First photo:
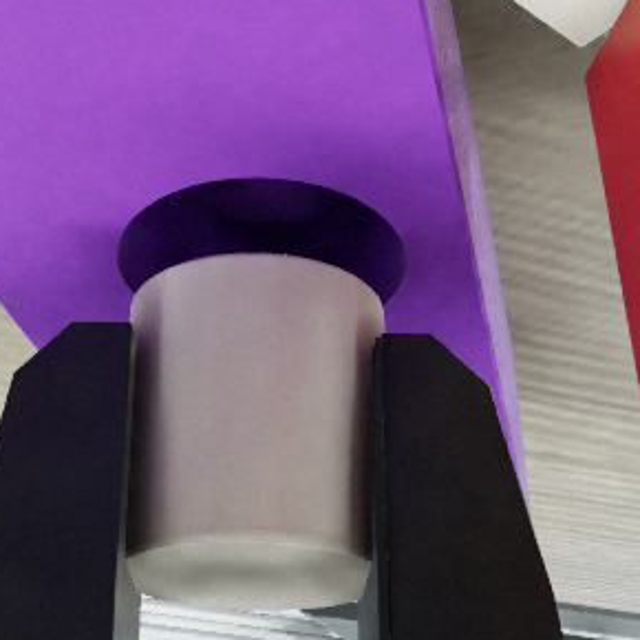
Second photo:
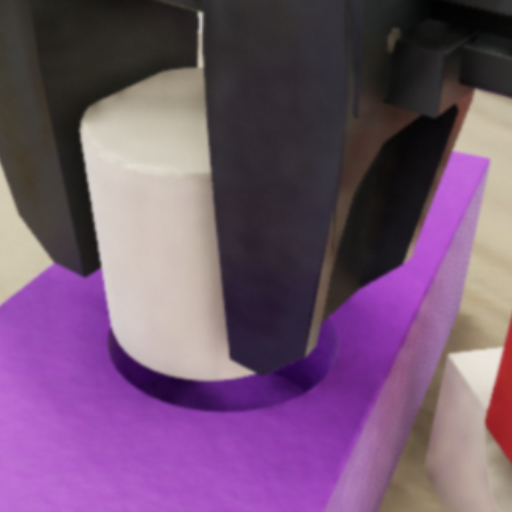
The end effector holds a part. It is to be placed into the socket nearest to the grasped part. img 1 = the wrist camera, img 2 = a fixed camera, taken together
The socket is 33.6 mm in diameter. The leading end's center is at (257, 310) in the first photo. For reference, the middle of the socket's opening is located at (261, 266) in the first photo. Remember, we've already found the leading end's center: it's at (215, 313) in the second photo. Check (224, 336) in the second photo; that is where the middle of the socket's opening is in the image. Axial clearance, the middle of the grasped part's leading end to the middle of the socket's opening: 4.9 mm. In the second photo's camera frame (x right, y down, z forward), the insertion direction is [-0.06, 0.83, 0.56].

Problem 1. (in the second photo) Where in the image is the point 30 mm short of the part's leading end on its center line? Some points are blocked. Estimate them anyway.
(204, 118)

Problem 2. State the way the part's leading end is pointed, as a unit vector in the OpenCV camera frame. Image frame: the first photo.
[0.02, -0.86, 0.52]

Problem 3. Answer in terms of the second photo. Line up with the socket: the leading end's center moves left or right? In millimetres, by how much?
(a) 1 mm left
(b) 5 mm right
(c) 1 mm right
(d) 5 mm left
c

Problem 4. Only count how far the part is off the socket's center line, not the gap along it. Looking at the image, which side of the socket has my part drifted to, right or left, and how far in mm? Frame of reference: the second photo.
Left, 1 mm

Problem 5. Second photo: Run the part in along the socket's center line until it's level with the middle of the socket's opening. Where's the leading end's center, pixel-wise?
(214, 341)

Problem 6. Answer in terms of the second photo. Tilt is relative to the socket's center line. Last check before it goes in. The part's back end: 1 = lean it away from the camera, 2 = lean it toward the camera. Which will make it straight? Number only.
1

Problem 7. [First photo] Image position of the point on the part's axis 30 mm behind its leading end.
(251, 573)

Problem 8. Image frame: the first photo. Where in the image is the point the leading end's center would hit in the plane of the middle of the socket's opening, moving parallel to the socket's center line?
(258, 274)

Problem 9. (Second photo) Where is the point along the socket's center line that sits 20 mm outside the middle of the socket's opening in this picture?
(227, 215)

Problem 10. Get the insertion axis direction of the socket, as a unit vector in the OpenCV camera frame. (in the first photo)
[0.03, -0.80, 0.59]

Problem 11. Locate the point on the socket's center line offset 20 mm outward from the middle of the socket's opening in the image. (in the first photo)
(256, 421)

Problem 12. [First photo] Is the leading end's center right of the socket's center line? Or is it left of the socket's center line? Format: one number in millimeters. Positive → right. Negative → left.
0

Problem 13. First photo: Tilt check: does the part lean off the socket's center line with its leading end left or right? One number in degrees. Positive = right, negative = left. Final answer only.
-1
